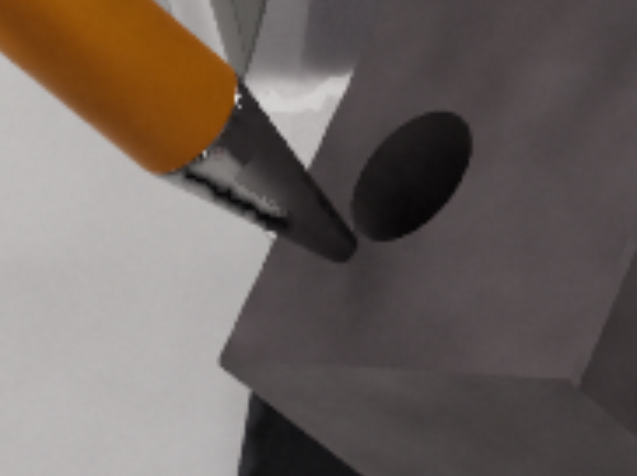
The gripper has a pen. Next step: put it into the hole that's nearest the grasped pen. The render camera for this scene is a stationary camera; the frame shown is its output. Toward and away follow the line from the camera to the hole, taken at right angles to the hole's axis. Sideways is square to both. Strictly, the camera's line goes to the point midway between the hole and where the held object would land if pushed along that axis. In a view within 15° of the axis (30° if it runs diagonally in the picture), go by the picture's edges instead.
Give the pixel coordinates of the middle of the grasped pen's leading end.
[347, 251]
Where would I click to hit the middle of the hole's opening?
[410, 175]
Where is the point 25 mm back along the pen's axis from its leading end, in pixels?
[123, 65]
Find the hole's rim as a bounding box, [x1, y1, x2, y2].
[351, 110, 471, 241]
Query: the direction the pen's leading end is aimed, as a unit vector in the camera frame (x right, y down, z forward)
[0.67, 0.55, 0.49]
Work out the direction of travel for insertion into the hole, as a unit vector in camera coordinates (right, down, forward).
[0.67, 0.54, 0.50]
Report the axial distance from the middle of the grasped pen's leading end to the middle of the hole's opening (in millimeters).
2 mm
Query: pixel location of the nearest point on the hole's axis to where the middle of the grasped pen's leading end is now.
[395, 162]
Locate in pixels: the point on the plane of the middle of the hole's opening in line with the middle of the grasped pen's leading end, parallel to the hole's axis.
[362, 263]
